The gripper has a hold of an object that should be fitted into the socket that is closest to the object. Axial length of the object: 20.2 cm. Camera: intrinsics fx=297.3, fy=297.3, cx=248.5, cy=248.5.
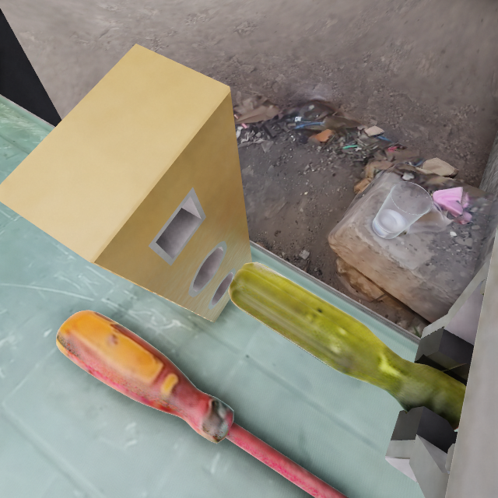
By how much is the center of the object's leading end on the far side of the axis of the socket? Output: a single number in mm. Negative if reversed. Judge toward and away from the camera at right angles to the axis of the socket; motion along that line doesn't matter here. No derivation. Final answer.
-9.2
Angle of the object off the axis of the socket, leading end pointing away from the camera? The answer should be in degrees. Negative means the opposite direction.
3
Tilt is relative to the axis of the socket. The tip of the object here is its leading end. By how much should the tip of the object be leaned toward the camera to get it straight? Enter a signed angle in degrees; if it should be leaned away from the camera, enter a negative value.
3°
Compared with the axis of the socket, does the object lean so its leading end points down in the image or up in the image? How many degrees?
0 degrees
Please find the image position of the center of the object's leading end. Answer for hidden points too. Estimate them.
[238, 278]
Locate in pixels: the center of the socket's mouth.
[208, 269]
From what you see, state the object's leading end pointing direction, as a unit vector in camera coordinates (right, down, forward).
[-0.84, -0.48, 0.25]
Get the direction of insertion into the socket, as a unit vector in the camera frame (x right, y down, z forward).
[-0.85, -0.49, 0.20]
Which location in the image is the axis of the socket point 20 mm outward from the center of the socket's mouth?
[248, 294]
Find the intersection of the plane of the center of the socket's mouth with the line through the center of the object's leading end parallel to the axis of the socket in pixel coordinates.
[207, 259]
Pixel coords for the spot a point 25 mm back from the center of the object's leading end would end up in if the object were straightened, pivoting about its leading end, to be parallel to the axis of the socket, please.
[295, 313]
